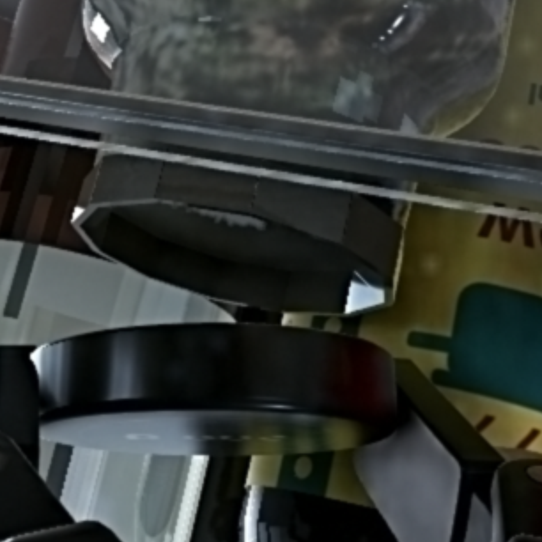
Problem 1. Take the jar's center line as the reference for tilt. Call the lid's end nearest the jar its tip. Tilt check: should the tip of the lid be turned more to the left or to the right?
right
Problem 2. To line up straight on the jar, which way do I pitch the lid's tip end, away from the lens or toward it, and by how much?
Toward the lens, 2°
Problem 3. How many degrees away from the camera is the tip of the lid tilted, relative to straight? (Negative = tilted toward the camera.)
2°
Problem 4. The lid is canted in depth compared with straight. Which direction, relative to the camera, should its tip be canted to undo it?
Toward the camera
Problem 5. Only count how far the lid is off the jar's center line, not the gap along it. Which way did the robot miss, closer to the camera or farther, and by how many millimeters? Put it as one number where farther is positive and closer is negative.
+8 mm
